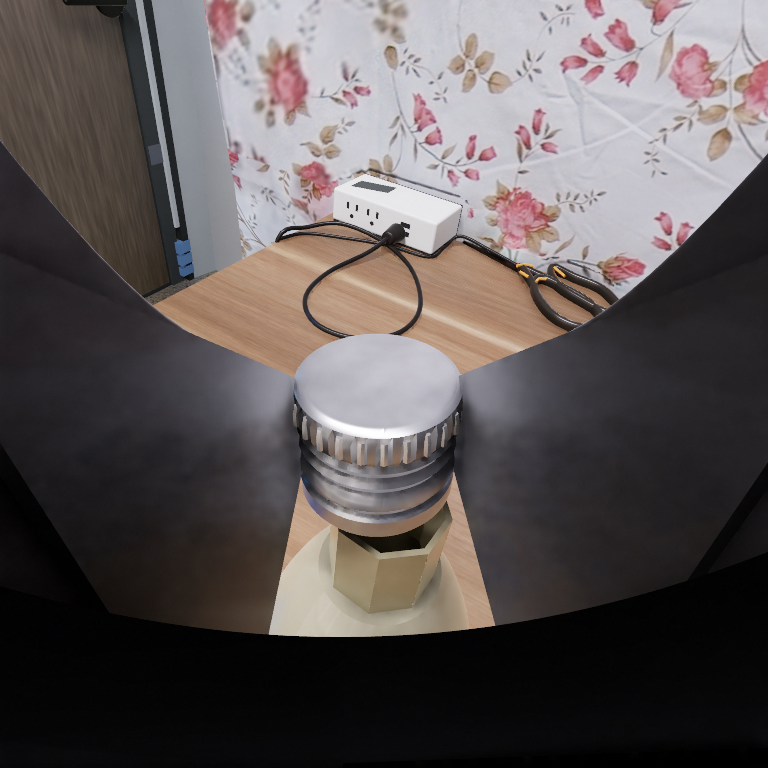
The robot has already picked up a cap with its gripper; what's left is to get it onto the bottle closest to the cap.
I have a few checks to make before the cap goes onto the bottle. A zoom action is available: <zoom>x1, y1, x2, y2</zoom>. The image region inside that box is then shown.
<zoom>220, 290, 540, 610</zoom>
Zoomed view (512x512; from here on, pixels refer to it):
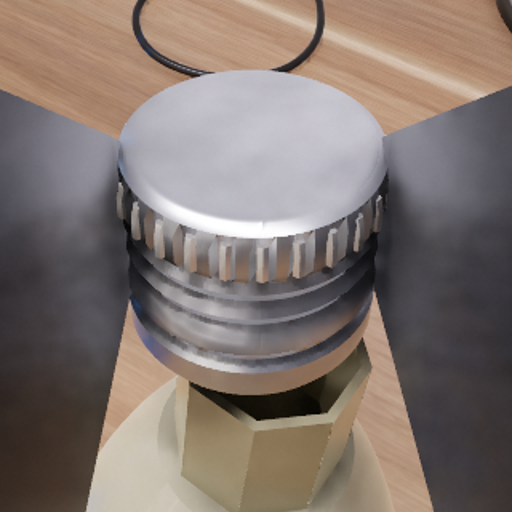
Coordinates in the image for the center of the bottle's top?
(275, 344)
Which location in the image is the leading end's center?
(250, 299)
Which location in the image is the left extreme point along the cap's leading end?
(136, 285)
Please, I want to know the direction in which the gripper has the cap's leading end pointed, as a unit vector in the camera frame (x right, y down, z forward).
[-0.02, 0.79, 0.62]
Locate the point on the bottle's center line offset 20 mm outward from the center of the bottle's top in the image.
(294, 251)
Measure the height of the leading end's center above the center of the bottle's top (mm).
6
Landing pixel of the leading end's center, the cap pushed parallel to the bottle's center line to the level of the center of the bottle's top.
(246, 325)
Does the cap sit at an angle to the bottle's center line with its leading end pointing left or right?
right
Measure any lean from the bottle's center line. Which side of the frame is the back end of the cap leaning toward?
Left
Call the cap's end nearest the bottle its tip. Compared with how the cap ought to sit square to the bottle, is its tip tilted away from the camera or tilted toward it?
Toward it
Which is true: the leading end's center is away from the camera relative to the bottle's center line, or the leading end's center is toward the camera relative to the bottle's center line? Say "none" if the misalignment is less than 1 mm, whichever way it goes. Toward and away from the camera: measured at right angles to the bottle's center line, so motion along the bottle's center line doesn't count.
away
